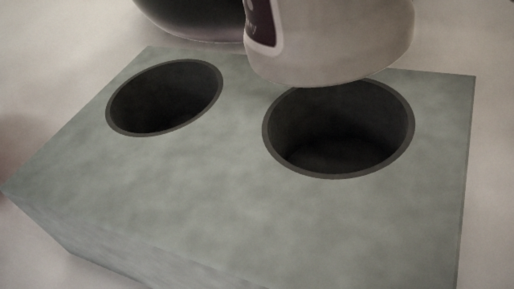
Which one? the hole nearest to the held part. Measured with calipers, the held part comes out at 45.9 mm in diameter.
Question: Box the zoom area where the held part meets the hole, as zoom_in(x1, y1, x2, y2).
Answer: zoom_in(234, 0, 514, 280)
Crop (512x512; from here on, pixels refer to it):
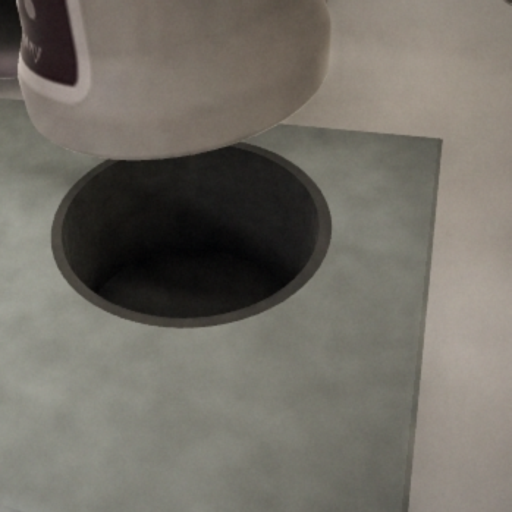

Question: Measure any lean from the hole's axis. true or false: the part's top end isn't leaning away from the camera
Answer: false

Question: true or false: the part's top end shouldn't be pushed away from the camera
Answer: true

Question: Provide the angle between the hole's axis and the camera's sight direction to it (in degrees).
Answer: 47°

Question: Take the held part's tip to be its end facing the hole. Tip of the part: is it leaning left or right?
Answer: Right.

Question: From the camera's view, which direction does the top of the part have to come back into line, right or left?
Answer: Right

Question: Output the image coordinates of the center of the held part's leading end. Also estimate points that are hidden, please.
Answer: [171, 80]

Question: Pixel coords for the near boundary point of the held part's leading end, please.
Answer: [173, 162]

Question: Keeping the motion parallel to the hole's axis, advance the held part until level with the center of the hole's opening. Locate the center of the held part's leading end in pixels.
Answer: [178, 221]

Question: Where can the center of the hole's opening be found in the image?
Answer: [185, 220]

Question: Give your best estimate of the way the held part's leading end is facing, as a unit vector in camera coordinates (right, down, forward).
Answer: [0.23, 0.74, 0.64]

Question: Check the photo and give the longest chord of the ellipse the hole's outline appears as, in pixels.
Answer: 258 px

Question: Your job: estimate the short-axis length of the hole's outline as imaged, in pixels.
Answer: 173 px

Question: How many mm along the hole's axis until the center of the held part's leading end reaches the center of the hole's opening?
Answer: 30.0 mm

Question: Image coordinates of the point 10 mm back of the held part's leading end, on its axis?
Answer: [164, 17]
